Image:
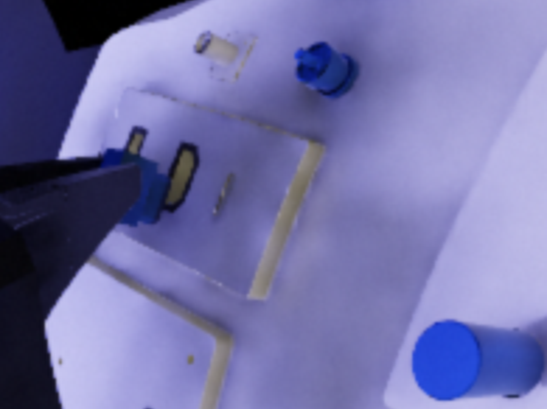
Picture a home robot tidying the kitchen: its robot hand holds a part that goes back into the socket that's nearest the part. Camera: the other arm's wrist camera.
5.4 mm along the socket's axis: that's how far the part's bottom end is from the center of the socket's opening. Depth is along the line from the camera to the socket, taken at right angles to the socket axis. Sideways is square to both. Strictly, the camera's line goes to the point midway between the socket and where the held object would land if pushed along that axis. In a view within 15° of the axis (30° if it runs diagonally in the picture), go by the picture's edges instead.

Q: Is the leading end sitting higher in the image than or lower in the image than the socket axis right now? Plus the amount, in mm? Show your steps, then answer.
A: Leading end at (159, 200), socket at (179, 178)
Gap along the axis ≈ 5.4 mm
Pushed straight in, it lands at (170, 203)
Its miss has a component of 26.4 px down in the image
Scale that way ≈ 3.04 px/mm
Offset = 26.4 / 3.04 = 8.7 mm
Final answer: lower, 8.7 mm
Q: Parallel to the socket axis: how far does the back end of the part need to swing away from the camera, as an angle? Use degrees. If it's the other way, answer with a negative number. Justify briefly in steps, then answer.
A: Leading end at (159, 200)
10 mm back along its center line: (138, 193)
If it were straight, that would be at (137, 196)
The difference has a component of 0.1 px towards the camera
At about 1.58 px/mm, that's 0.1 / 1.58 = 0.1 mm
Its back end leans asin(0.1 / 10) = 1° that way, so its leading end points away from the camera
Final answer: 1
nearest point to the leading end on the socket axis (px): (168, 175)
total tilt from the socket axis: 5 degrees
